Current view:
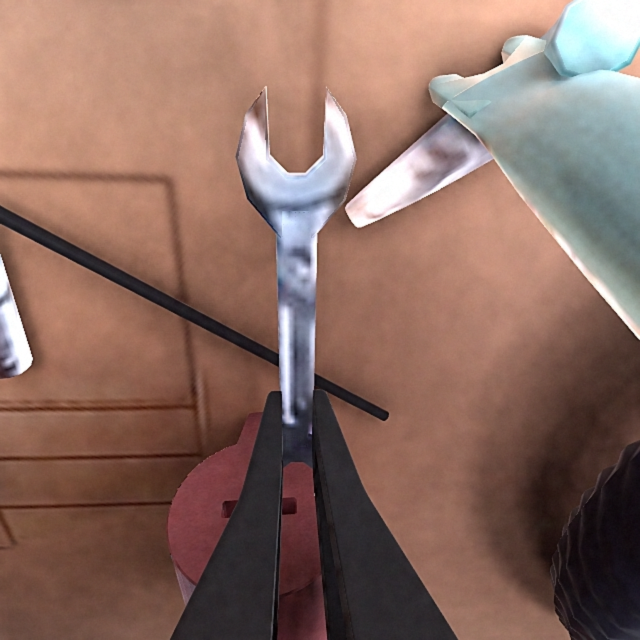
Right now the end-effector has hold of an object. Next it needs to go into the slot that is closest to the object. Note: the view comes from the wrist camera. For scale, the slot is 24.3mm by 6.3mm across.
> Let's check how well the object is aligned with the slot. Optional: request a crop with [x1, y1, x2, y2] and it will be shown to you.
[210, 310, 500, 600]
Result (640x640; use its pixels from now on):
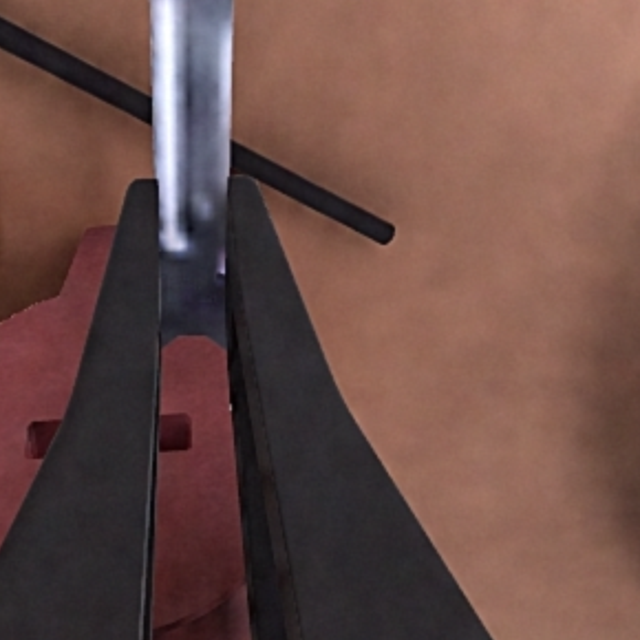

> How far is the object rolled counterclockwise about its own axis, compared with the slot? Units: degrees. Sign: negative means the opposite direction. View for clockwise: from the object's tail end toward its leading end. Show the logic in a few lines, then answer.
Across its leading end, its midline runs from (146, 401) to (238, 401)
Matched to the slot, that would run from (146, 403) to (238, 399)
So it's rolled about 2° clockwise
Final answer: -2

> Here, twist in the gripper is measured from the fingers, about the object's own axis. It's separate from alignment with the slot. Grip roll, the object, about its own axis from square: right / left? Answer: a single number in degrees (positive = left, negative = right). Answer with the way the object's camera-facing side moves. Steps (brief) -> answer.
Across its leading end, its midline runs from (146, 401) to (238, 401)
Square in the fingers, that would run from (146, 403) to (238, 399)
So it's rolled about 3° left
Final answer: 3

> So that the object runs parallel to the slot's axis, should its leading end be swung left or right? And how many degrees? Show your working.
Leading end at (192, 401)
50 mm back along its center line: (192, 112)
If it were straight, that would be at (187, 124)
The difference has a component of 6.8 px right
At about 8.71 px/mm, that's 6.8 / 8.71 = 0.8 mm
Its tail end leans asin(0.8 / 50) = 1° that way, so its leading end points left
Final answer: right, 1°

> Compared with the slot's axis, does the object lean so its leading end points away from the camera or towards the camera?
towards

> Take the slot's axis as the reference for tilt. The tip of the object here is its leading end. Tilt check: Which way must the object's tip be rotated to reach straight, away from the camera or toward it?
The tip must be rotated 3° away from the camera.

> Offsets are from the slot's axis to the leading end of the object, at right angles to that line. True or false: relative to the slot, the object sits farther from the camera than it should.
False

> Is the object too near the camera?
Yes

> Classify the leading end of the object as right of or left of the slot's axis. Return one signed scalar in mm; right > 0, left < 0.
12.2

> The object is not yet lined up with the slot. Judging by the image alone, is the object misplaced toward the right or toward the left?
Toward the right

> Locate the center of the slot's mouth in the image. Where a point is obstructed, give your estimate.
(109, 435)

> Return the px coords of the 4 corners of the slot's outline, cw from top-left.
(28, 421), (190, 412), (191, 450), (23, 459)

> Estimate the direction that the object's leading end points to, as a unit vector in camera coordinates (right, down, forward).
[-0.02, 0.86, 0.52]

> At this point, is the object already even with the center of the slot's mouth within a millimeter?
no

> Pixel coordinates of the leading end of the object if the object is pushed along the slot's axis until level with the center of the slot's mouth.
(193, 450)

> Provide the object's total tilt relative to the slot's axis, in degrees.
3°
